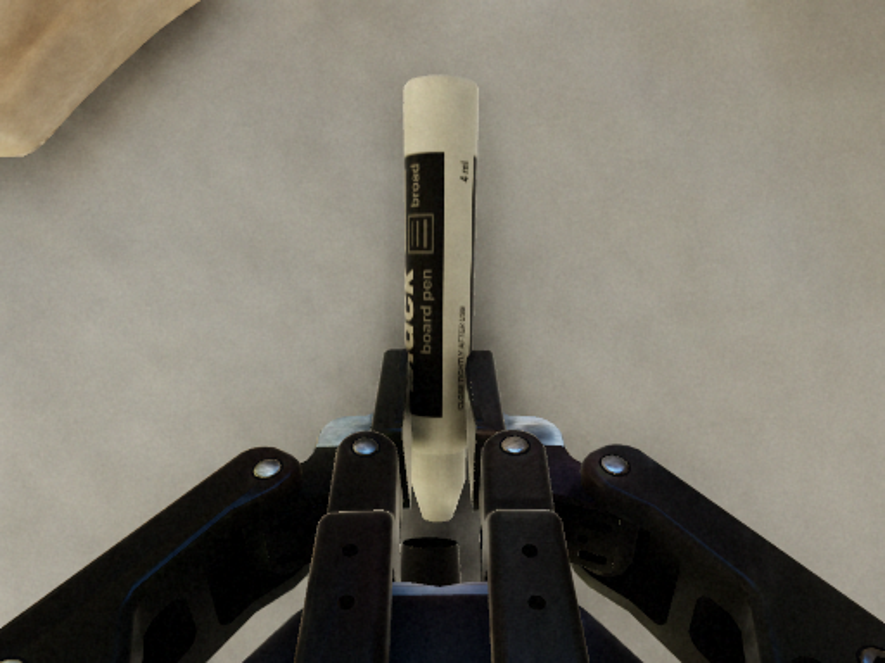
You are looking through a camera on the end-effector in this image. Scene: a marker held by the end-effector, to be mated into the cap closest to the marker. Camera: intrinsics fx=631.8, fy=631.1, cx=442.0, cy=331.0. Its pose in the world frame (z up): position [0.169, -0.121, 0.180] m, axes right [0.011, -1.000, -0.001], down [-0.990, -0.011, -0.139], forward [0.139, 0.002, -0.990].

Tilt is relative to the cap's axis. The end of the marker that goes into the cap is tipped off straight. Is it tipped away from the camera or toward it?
away

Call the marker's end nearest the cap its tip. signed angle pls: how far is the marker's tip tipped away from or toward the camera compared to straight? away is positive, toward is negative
+14.1°

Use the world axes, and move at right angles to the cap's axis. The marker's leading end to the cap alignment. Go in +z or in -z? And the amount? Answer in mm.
Can't tell exactly from this view: probably between 2.0 mm -z and 8.0 mm +z. A closer look or another angle would help.

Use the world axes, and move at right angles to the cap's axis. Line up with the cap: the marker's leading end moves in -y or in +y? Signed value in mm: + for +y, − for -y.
1.9

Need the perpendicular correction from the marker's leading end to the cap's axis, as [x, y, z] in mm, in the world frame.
[0.0, 1.9, 1.6]

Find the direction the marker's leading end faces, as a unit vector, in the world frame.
[-0.97, 0.00, -0.24]

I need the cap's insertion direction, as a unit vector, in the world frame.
[-1.00, 0.00, 0.00]

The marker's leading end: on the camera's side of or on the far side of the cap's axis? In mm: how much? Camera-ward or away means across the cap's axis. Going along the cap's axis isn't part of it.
Hard to tell from this view: somewhere between 6.0 mm to the camera's side and 4.0 mm to the far side. A closer look or another angle would help.
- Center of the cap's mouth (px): (429, 543)
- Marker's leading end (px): (437, 515)
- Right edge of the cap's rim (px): (457, 544)
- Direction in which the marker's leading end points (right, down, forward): [-0.01, 0.99, 0.10]
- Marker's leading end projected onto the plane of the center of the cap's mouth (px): (437, 542)
